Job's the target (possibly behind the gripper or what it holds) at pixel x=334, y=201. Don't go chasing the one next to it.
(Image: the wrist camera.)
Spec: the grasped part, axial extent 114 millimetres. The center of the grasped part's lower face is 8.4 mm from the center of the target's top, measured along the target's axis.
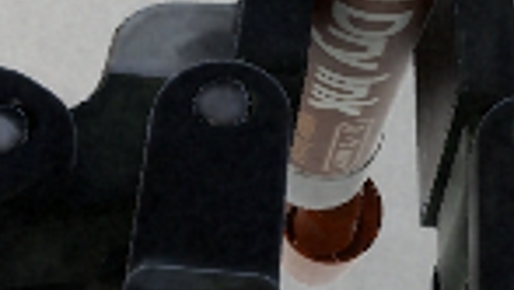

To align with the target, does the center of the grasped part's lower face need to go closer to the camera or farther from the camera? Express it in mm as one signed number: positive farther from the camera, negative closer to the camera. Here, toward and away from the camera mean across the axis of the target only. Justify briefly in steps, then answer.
Lower end at x=316, y=155, target at x=334, y=201
Gap along the axis ≈ 8.4 mm
Pushed straight on, it lands at x=311, y=170
Its miss has a component of 20.6 px farther from the camera
Scale that way ≈ 5.88 px/mm
Offset = 20.6 / 5.88 = 3.5 mm
Answer: -3.5
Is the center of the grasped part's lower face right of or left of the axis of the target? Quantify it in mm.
left, 5.4 mm
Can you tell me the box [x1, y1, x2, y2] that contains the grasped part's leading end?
[260, 102, 371, 210]
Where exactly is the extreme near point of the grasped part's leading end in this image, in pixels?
x=297, y=207
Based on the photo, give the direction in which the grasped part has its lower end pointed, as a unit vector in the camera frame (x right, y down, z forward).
[-0.18, 0.49, 0.86]
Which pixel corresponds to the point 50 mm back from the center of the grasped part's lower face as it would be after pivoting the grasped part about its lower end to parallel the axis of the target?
x=355, y=33
